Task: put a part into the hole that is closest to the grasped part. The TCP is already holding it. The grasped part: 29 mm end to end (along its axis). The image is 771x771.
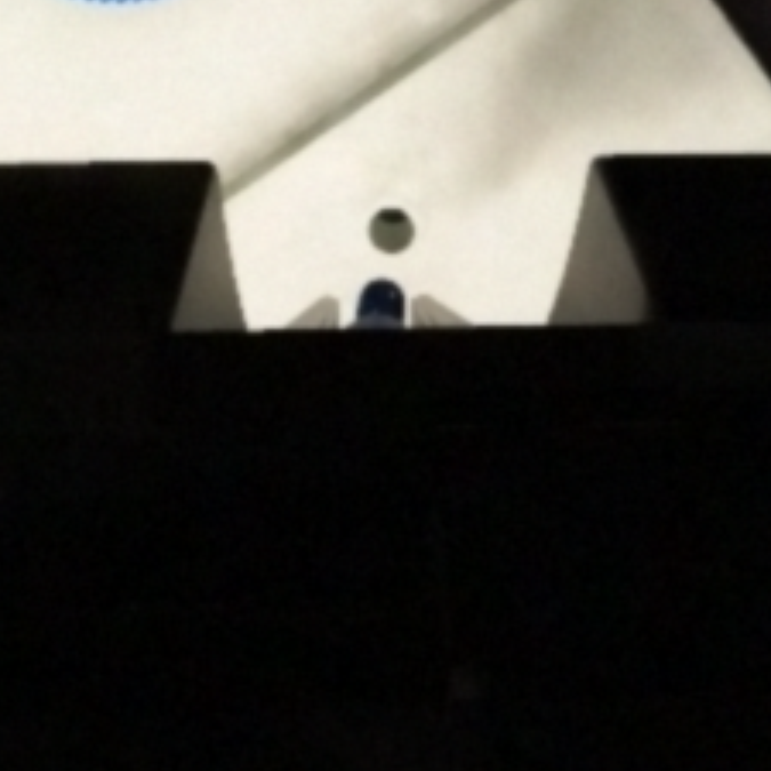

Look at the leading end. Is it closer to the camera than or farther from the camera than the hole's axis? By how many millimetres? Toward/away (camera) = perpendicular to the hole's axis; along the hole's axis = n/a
Farther, 4.0 mm
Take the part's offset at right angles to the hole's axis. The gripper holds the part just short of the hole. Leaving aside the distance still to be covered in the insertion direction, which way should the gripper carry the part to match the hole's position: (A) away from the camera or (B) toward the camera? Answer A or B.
B
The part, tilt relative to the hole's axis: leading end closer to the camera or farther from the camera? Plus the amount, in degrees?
Farther, 5 degrees
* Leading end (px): (382, 300)
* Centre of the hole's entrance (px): (391, 230)
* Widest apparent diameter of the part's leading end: 48 px
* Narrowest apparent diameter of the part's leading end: 47 px
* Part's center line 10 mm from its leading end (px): (379, 325)
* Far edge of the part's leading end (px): (380, 324)
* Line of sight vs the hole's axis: 23 degrees
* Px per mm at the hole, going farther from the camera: 5.1
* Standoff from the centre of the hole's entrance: 19.7 mm
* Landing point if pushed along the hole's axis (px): (386, 250)
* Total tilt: 5 degrees
